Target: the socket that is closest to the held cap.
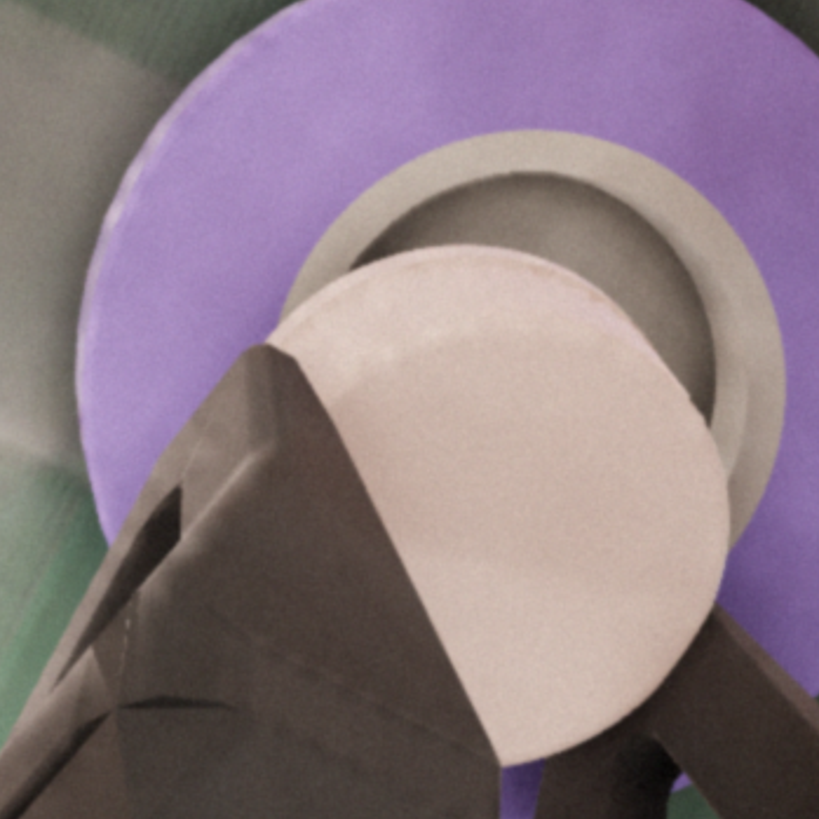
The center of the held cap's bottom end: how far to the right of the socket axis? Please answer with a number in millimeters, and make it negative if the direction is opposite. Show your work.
Leading end at (448, 475), socket at (530, 398)
Gap along the axis ≈ 15.4 mm
Pushed straight in, it lands at (417, 448)
Its miss has a component of 112.3 px left
Scale that way ≈ 11.41 px/mm
Offset = 112.3 / 11.41 = 9.8 mm
So: -9.8
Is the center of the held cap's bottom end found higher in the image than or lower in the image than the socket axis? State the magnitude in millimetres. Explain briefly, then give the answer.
Leading end at (448, 475), socket at (530, 398)
Gap along the axis ≈ 15.4 mm
Pushed straight in, it lands at (417, 448)
Its miss has a component of 47.7 px toward the bottom of the picture
Scale that way ≈ 11.52 px/mm
Offset = 47.7 / 11.52 = 4.1 mm
So: 4.1 mm lower
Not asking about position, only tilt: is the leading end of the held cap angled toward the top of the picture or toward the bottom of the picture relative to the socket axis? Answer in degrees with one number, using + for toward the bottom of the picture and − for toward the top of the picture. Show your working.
Leading end at (448, 475)
10 mm back along its center line: (476, 521)
If it were straight, that would be at (471, 494)
The difference has a component of 28.3 px toward the bottom of the picture
At about 12.93 px/mm, that's 28.3 / 12.93 = 2.2 mm
Its back end leans asin(2.2 / 10) = 13° that way, so its leading end points toward the top of the picture
So: -13
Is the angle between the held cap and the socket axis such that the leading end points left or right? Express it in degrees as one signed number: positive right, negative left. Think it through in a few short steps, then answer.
Leading end at (448, 475)
10 mm back along its center line: (476, 521)
If it were straight, that would be at (471, 494)
The difference has a component of 5.9 px right
At about 12.89 px/mm, that's 5.9 / 12.89 = 0.5 mm
Its back end leans asin(0.5 / 10) = 3° that way, so its leading end points left
So: -3
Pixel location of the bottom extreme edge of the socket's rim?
(528, 618)
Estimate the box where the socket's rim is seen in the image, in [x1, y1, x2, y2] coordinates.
[306, 171, 747, 618]
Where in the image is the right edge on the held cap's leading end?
(676, 465)
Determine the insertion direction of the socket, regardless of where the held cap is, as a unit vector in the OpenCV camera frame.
[-0.15, -0.18, 0.97]
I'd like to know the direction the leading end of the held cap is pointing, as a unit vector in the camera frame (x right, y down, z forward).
[-0.20, -0.39, 0.90]
